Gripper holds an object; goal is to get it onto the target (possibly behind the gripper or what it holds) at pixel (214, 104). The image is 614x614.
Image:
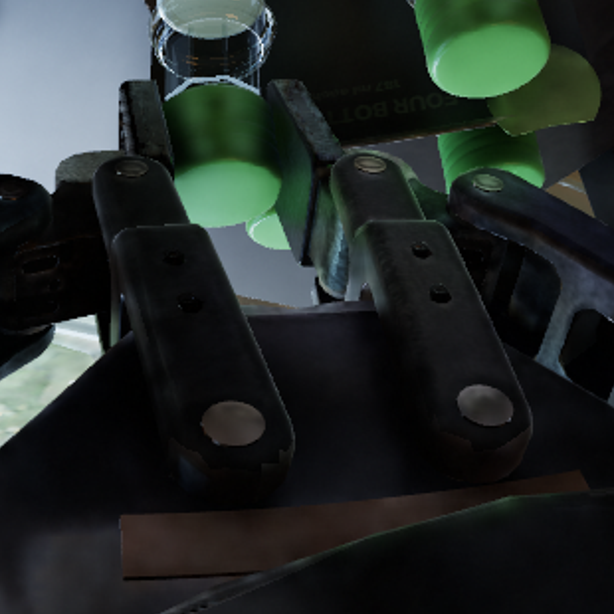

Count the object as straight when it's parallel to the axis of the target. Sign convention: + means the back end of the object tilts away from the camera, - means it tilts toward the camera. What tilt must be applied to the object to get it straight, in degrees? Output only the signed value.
+4

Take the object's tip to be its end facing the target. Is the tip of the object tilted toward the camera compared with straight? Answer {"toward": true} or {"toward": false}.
{"toward": false}

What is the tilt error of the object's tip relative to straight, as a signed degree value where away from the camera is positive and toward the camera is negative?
+4°

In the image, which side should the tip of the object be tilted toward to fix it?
Right

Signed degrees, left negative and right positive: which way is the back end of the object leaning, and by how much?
+5°
